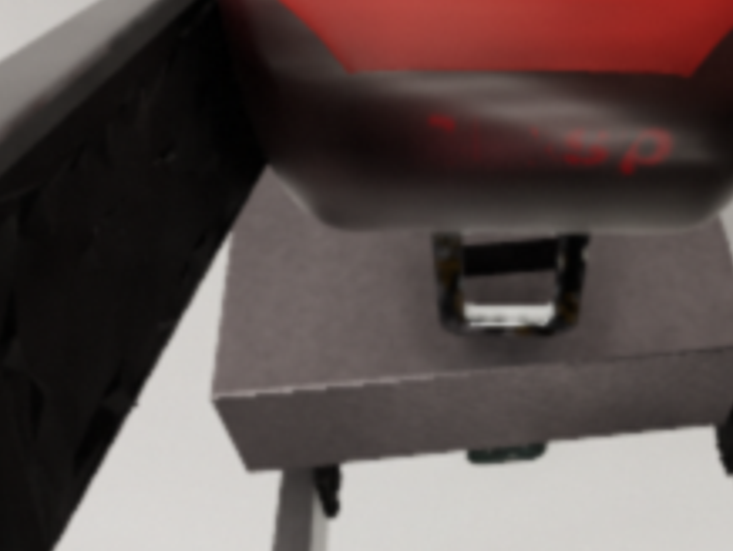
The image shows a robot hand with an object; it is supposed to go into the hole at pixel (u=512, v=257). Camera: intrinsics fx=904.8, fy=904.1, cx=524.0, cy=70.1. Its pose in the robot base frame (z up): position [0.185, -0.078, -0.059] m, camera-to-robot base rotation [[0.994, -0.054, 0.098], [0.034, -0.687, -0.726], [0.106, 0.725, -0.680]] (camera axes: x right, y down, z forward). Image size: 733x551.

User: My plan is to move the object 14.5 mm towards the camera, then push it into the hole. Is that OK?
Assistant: Not yet. That move goes the wrong way. Turn the object 6° counterclockwise, as seen from its rear end. Move the object 14.5 mm away from the camera. Then slide it straight in.
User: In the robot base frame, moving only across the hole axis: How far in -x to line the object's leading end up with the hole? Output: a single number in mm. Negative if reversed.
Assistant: -2.0
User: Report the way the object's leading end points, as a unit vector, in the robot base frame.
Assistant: [0.01, -1.00, -0.01]
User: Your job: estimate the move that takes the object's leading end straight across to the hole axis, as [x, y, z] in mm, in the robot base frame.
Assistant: [2.0, 0.0, -14.4]
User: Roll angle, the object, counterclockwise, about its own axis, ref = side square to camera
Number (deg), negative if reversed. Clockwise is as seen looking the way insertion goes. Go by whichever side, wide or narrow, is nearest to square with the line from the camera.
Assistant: 1
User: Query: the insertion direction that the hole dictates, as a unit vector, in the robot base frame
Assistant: [0.00, -1.00, 0.00]
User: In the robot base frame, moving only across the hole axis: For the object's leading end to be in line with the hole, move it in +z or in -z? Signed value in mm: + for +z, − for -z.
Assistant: -14.4
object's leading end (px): [508, 329]
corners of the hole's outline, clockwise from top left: [439, 247], [580, 236], [585, 267], [441, 279]
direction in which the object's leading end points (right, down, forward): [-0.03, 0.68, 0.73]
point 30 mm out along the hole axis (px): [517, 142]
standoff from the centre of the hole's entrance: 3.2 mm
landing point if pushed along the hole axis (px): [508, 339]
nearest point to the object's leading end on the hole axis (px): [512, 246]
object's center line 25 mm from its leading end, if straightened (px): [512, 237]
